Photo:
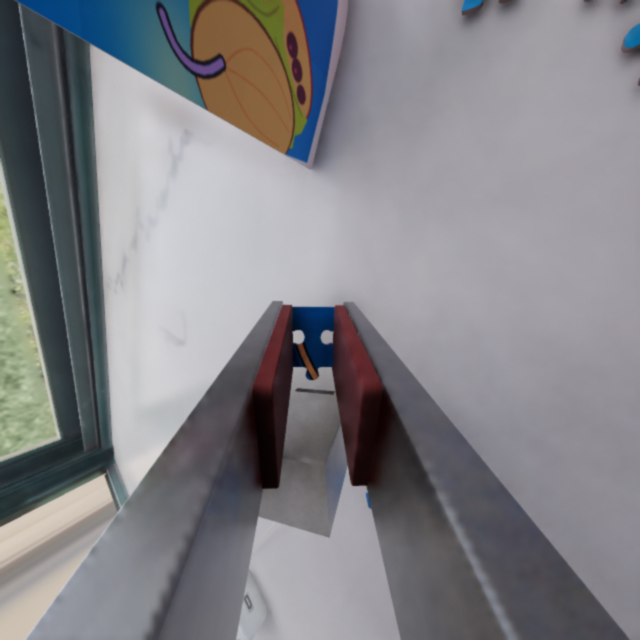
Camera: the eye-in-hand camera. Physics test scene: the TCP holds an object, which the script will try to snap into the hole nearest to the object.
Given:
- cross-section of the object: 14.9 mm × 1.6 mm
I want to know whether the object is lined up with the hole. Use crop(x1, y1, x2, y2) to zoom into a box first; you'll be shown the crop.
crop(210, 210, 430, 430)
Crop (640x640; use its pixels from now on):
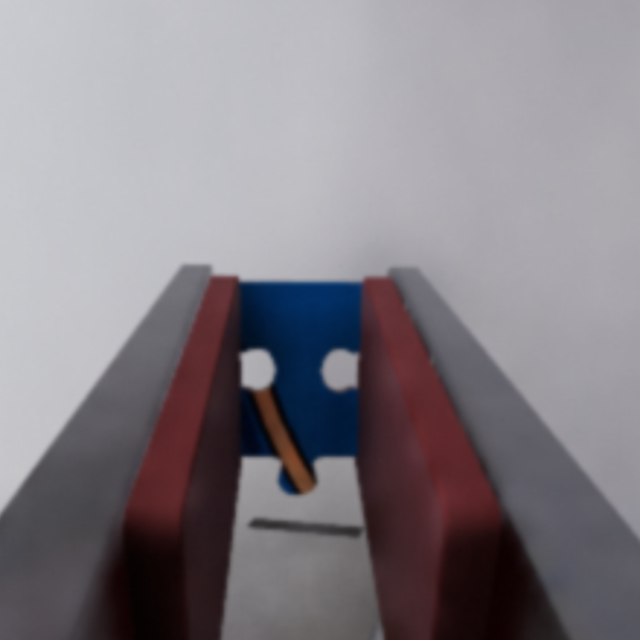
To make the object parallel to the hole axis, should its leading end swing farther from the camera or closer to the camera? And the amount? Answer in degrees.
0 degrees
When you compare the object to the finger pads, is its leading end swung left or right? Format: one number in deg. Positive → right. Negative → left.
0
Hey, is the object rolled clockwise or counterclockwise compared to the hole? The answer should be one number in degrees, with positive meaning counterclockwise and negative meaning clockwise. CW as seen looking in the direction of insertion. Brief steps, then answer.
Across its leading end, its midline runs from [278, 492] to [316, 492]
Matched to the hole, that would run from [279, 490] to [315, 495]
So it's rolled about 21° counterclockwise
Final answer: 21
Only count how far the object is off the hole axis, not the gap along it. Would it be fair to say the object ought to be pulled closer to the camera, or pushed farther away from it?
pushed
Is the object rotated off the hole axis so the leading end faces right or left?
left
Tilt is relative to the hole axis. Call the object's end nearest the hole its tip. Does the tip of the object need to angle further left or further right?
Further right
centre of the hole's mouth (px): [304, 527]
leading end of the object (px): [297, 492]
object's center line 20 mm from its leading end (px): [298, 323]
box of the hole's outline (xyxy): [245, 518, 364, 537]
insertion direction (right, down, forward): [0.06, 0.99, 0.14]
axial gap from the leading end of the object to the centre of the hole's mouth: 9.8 mm
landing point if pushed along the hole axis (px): [302, 570]
